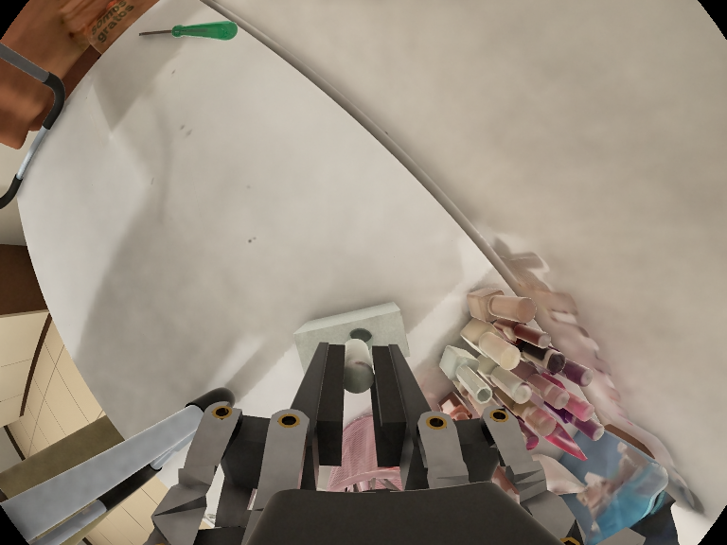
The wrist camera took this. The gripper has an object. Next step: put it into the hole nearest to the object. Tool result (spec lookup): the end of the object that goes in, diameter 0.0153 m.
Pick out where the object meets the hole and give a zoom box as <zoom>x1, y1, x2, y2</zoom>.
<zoom>310, 300, 410, 400</zoom>
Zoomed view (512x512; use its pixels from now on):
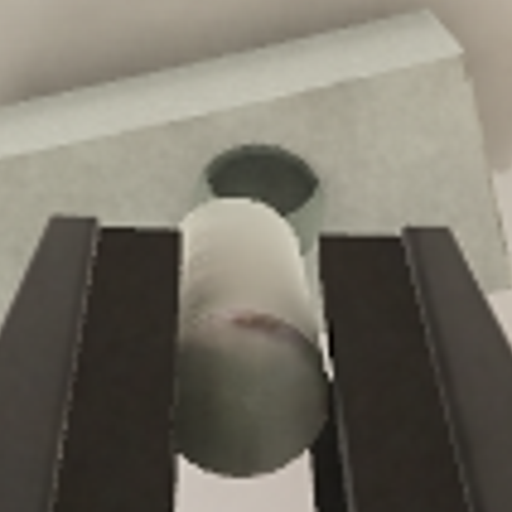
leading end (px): [233, 258]
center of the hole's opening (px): [258, 208]
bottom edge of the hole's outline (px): [258, 273]
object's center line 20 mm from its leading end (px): [240, 306]
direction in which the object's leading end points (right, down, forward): [-0.06, 0.02, 1.00]

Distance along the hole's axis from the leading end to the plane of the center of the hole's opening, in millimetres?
Hard to tell when looking along the axis: roughly 15 to 35 mm. A look from the side would help.
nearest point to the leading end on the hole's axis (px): [252, 257]
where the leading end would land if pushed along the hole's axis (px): [241, 210]

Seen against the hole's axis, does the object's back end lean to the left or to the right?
right

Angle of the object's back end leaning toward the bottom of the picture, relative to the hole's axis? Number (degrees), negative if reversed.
-1
